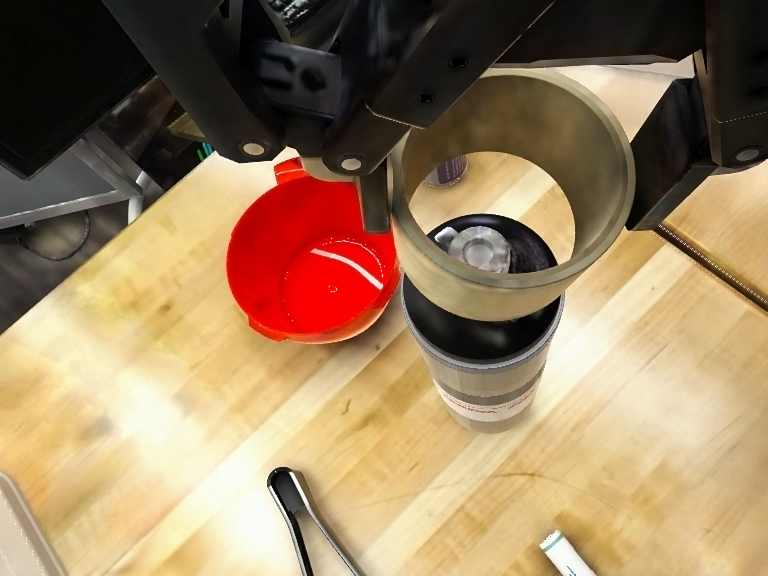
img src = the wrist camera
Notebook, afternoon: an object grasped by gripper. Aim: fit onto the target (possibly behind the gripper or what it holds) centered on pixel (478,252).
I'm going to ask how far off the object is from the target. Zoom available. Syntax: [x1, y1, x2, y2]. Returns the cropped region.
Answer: [350, 70, 640, 360]
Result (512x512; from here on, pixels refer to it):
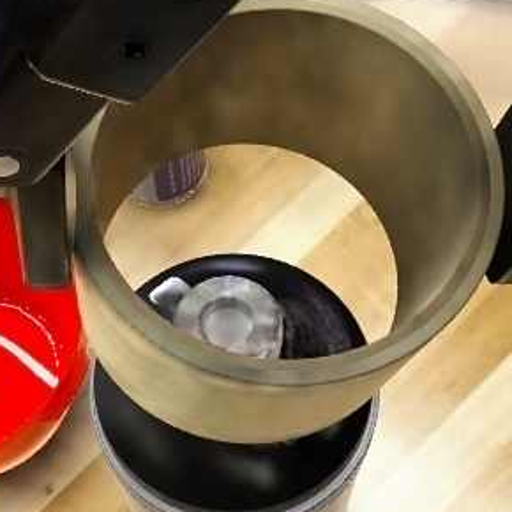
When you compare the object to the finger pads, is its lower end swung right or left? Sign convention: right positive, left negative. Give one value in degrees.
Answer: 2
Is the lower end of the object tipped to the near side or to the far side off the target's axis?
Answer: far side
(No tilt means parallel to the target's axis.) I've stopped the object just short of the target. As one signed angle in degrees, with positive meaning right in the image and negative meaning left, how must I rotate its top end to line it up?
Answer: -6°
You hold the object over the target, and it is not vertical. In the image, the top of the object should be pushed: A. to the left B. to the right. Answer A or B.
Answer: A
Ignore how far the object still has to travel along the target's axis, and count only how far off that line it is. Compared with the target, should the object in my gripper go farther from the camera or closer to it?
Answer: It should go farther from the camera.
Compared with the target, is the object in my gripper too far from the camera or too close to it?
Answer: It's too close to the camera.
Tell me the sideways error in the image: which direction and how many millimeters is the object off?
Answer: Right, 4 mm
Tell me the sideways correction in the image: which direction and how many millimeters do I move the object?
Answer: Left, 4 mm
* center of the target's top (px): (226, 322)
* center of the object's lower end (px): (245, 279)
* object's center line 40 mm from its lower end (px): (274, 191)
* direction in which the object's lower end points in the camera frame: [0.06, 0.24, 0.97]
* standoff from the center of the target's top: 27 mm
